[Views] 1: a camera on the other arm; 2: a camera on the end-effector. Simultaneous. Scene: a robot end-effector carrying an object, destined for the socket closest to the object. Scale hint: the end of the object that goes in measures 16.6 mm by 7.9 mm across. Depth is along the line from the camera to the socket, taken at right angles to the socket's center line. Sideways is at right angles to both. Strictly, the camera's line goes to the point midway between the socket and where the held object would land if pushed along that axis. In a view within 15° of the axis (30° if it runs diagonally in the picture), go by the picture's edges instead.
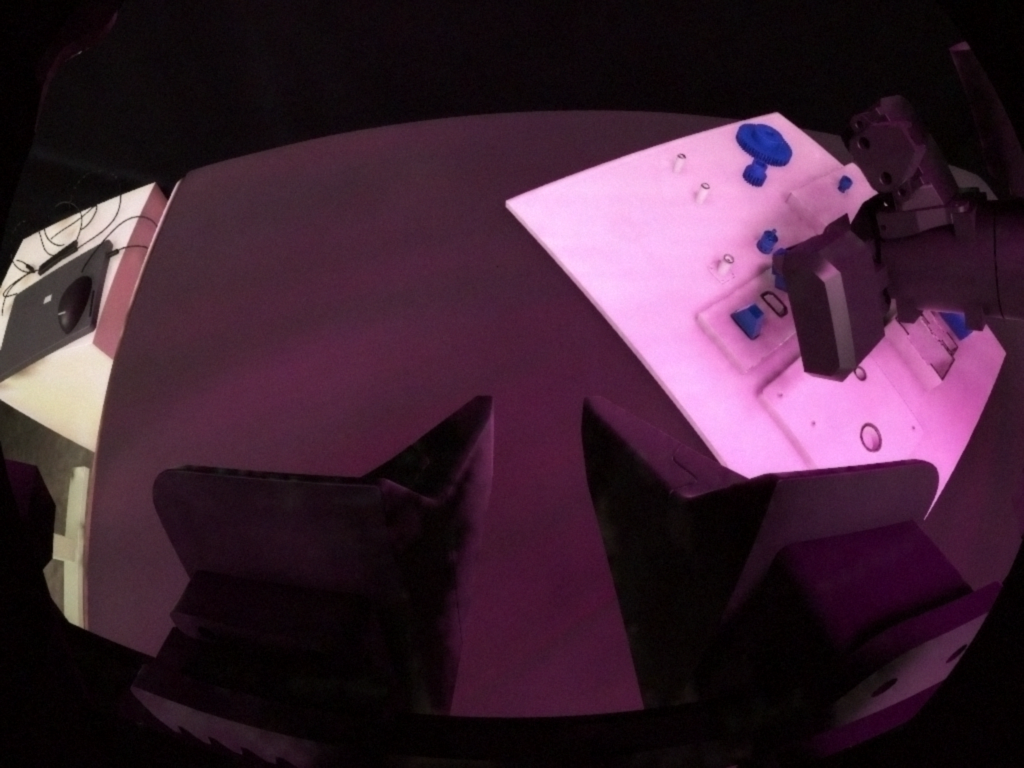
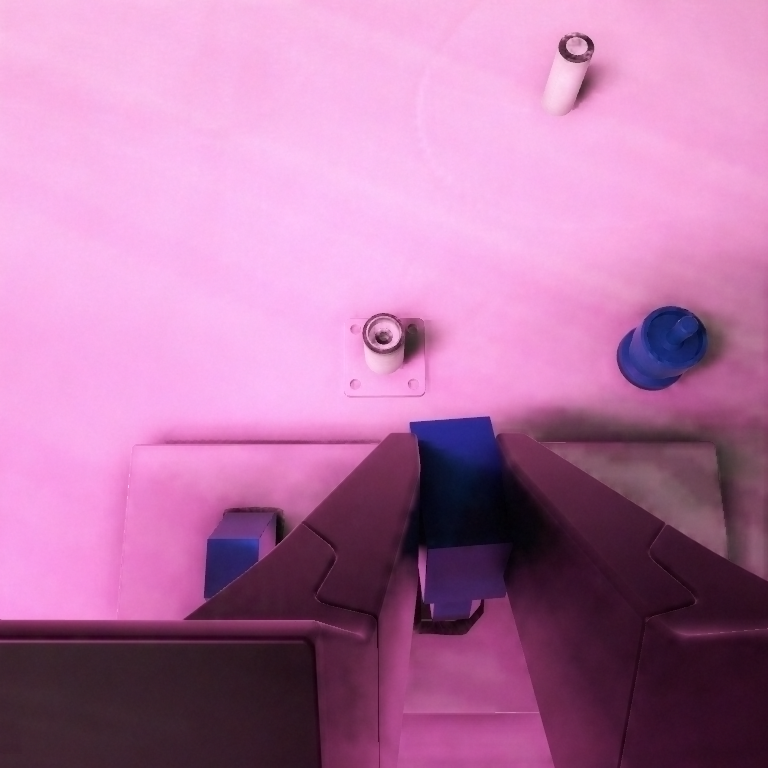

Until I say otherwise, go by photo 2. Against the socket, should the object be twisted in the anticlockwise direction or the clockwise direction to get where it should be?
clockwise
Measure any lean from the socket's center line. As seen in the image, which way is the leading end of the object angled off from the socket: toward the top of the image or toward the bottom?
bottom
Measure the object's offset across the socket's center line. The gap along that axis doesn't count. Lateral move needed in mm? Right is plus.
1 mm
